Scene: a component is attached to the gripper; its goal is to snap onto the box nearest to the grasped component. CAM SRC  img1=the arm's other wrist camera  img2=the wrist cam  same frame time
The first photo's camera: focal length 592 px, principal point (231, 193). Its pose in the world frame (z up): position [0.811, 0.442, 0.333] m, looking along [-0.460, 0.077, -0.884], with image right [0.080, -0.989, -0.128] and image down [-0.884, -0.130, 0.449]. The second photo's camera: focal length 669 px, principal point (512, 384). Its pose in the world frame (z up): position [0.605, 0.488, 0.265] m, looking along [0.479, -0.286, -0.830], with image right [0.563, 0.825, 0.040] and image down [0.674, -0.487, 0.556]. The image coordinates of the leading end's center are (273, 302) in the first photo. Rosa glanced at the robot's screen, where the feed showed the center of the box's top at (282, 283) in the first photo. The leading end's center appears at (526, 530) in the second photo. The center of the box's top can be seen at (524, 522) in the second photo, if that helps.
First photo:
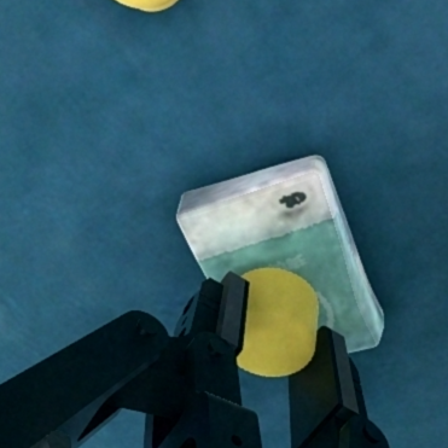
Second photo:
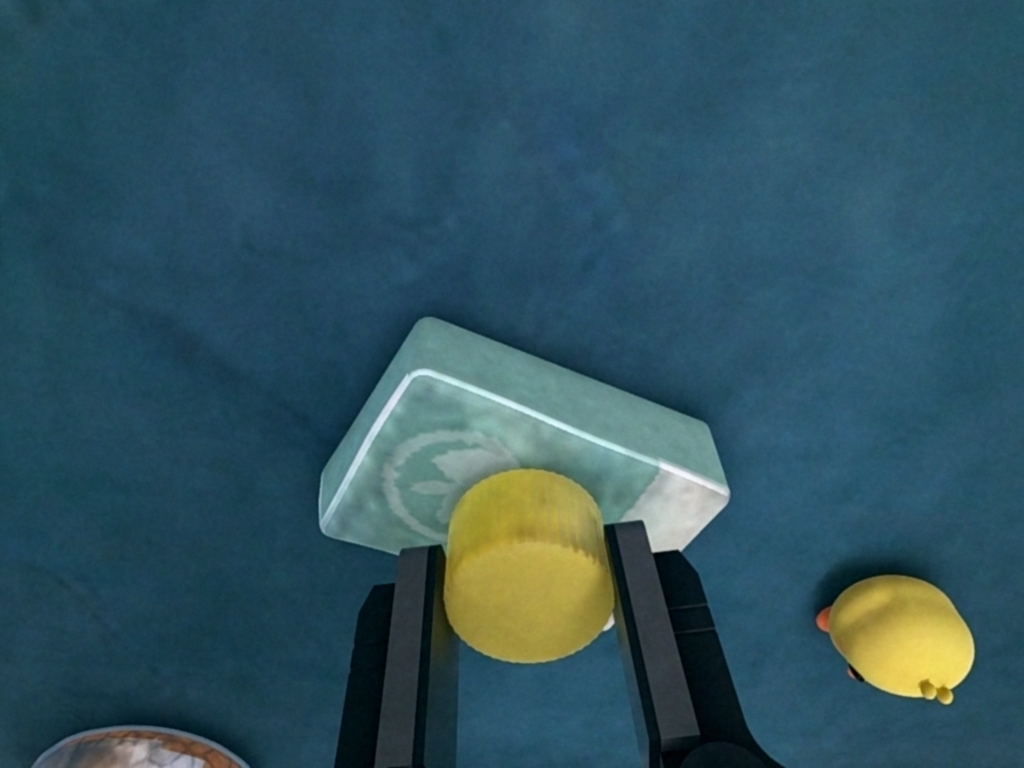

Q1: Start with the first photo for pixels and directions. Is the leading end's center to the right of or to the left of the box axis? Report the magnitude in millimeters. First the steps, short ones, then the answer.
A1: Leading end at (273, 302), box at (282, 283)
Gap along the axis ≈ 6.2 mm
Pushed straight on, it lands at (274, 291)
Its miss has a component of 6.8 px to the left
Scale that way ≈ 2.93 px/mm
Offset = 6.8 / 2.93 = 2.3 mm
=> left, 2.3 mm
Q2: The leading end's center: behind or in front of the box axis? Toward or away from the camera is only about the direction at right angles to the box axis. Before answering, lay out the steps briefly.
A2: The first photo: leading end at (273, 302), box at (282, 283)
The second photo: leading end at (526, 530), box at (524, 522)
Let g be the gap along the axis, d the offset away from the first photo's camera, and s the offset to the right in the first photo
s ≈ -2.3 mm
In the first photo it looks 6.4 mm out along the axis: 0.58 g + 0.81 d + 0.01 s = 6.4
In the second photo it looks 1.6 mm out along the axis: 0.72 g - 0.59 d + 0.38 s = 1.6
Solving: g = 6.3 mm, d = 3.4 mm
=> behind
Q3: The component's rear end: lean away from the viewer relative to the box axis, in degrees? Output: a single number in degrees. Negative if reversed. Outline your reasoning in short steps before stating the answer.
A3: Leading end at (273, 302)
10 mm back along its center line: (270, 323)
If it were straight, that would be at (271, 321)
The difference has a component of 2.4 px away from the viewer
At about 2.47 px/mm, that's 2.4 / 2.47 = 1.0 mm
Its rear end leans asin(1.0 / 10) = 6° that way, so its leading end points toward the viewer
=> 6
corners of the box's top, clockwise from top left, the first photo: (173, 216), (316, 171), (383, 347), (253, 375)
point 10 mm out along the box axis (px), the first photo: (280, 301)
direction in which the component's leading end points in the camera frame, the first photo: [0.17, -0.53, 0.83]
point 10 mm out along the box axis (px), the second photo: (527, 559)
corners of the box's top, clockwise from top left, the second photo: (412, 364), (736, 500), (606, 635), (316, 543)
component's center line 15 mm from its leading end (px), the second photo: (528, 587)
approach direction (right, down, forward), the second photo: [-0.04, -0.56, 0.83]
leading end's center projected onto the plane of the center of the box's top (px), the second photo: (524, 508)
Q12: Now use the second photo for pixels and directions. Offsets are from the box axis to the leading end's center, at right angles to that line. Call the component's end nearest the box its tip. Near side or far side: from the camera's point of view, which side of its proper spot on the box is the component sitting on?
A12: Near side
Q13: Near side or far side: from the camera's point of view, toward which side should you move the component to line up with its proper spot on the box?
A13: Far side
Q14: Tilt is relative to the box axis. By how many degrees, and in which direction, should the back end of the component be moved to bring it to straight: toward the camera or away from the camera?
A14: 6°, away from the camera
